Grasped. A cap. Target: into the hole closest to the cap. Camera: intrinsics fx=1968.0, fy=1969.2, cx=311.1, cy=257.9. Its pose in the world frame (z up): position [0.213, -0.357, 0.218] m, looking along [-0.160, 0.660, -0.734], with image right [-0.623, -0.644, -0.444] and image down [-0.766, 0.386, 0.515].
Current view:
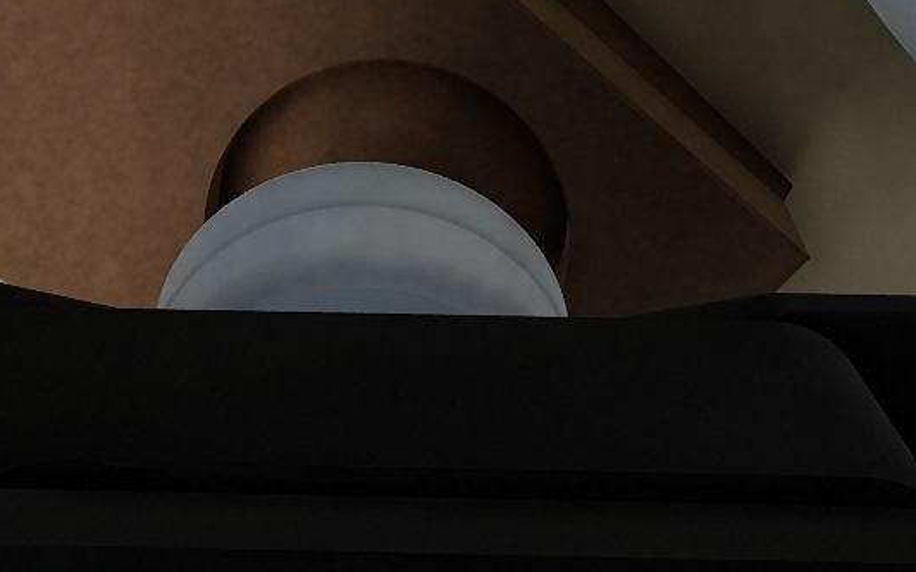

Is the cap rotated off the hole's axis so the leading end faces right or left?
Left
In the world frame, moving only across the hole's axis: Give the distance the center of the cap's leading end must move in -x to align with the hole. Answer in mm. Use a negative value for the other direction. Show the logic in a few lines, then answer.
Move right ≈ -0.4 mm, along [-0.78, -0.55, -0.28]
Move away from the camera ≈ -0.2 mm, along [-0.62, 0.70, 0.35]
x: -0.4 × -0.78 + -0.2 × -0.62 = 0.4 mm
Final answer: -0.4
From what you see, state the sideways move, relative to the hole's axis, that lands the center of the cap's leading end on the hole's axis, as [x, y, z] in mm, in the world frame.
[0.4, 0.1, 0.0]
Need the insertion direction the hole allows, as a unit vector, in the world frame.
[0.00, 0.45, -0.89]
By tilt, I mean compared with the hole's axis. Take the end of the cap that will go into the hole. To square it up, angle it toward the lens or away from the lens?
Away from the lens
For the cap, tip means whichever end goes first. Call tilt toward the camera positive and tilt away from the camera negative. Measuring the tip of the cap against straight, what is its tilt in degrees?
+9°
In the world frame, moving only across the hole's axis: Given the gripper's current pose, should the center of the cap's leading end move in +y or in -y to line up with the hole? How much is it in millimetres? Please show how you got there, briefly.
Move right ≈ -0.4 mm, along [-0.78, -0.55, -0.28]
Move away from the camera ≈ -0.2 mm, along [-0.62, 0.70, 0.35]
y: -0.4 × -0.55 + -0.2 × 0.7 = 0.1 mm
Final answer: +y, 0.1 mm
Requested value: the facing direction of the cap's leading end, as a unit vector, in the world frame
[0.19, 0.40, -0.90]
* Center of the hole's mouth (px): (384, 239)
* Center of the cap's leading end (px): (361, 349)
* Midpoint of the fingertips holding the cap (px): (360, 390)
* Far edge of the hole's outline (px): (343, 405)
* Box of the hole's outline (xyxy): [205, 59, 569, 410]
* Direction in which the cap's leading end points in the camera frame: [0.02, -0.45, 0.89]
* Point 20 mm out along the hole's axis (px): (371, 291)
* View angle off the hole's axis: 17 degrees
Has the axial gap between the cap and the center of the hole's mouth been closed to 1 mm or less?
No
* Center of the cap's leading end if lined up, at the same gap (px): (357, 346)
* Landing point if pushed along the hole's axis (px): (387, 241)
